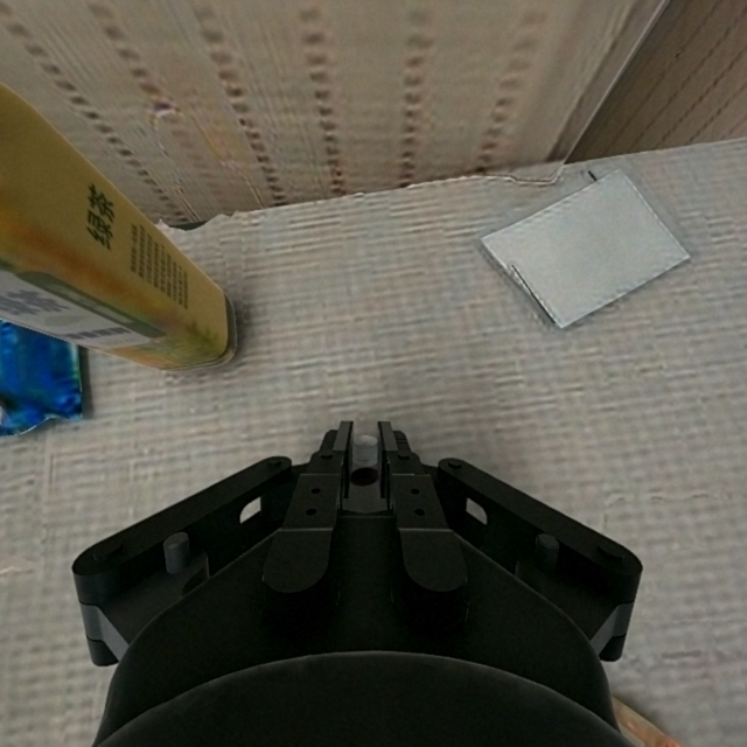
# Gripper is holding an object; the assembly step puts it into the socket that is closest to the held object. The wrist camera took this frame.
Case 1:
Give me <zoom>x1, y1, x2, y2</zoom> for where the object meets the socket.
<zoom>310, 390, 430, 510</zoom>
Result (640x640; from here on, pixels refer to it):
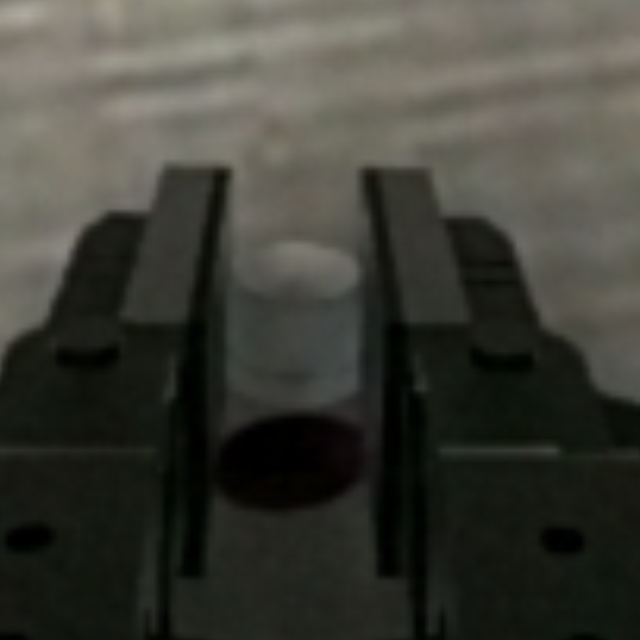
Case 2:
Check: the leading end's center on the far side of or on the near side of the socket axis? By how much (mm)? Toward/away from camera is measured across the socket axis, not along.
Far side, 0.5 mm
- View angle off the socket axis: 56°
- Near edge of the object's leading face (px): [300, 408]
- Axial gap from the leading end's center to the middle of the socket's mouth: 9.7 mm
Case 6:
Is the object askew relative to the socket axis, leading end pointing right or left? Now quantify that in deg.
Left, 7°
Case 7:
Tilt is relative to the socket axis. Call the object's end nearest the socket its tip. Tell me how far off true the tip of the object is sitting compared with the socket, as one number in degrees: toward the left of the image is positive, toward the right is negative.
7°
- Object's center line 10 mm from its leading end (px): [297, 276]
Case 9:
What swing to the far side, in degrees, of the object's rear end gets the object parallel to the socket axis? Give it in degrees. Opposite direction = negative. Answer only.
-1
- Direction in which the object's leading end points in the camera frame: [-0.03, 0.97, 0.25]
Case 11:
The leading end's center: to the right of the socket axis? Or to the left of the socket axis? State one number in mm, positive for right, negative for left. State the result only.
1.7
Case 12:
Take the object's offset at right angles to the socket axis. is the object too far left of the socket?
no
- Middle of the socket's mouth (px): [288, 459]
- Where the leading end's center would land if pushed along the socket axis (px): [305, 454]
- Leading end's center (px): [295, 368]
